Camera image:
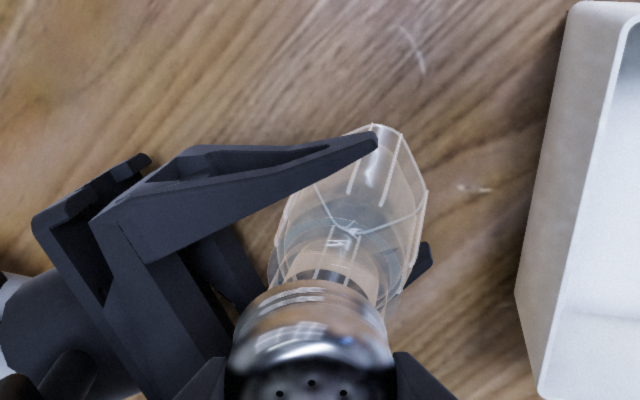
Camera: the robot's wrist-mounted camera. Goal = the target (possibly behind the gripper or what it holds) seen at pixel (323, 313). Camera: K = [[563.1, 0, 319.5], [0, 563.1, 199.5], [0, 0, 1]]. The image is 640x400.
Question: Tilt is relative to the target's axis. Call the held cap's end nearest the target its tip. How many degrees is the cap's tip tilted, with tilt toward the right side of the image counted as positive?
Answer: -12°
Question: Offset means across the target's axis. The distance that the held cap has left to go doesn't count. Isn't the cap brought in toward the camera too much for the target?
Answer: Yes
